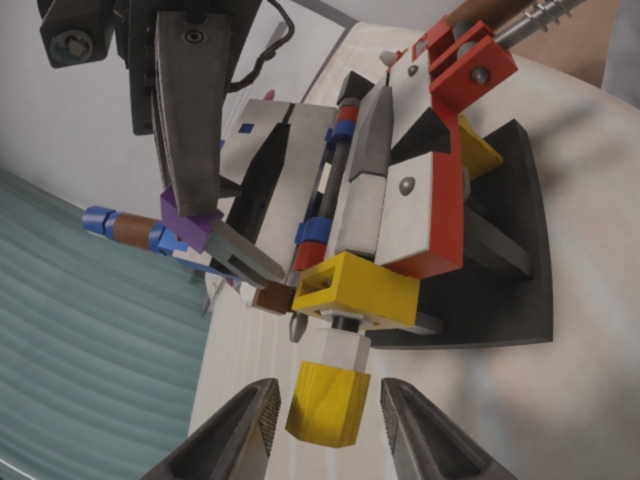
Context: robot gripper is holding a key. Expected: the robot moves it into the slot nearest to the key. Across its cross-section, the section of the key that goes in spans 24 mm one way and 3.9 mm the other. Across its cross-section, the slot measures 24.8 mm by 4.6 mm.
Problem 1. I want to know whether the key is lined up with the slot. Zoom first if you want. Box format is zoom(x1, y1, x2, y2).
zoom(0, 60, 330, 390)
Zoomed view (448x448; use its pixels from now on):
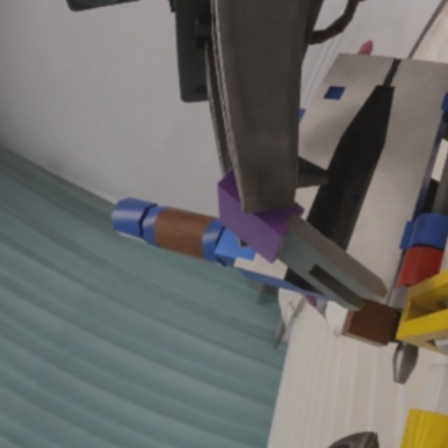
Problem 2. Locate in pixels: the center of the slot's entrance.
[427, 302]
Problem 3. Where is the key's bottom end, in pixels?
[371, 302]
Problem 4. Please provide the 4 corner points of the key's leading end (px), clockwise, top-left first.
[360, 304], [390, 289], [384, 300], [355, 313]
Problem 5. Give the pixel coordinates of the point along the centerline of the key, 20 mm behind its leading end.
[302, 251]
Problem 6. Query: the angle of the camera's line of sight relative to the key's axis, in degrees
80
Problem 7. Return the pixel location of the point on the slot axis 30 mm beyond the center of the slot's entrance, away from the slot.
[306, 256]
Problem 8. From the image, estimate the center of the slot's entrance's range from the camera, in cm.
9.7 cm
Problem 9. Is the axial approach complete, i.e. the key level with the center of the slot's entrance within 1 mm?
No
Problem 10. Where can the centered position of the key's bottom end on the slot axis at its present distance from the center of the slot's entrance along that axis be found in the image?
[382, 285]
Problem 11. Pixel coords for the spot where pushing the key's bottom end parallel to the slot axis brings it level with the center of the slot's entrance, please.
[415, 318]
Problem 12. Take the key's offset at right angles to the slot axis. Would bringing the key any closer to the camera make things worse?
No
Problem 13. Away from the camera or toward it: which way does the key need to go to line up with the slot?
toward
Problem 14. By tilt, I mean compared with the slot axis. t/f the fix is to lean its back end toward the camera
true
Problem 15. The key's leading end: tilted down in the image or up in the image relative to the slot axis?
Down
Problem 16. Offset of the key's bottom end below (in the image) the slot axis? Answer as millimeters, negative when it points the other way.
4.6
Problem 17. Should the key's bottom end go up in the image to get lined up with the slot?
Yes
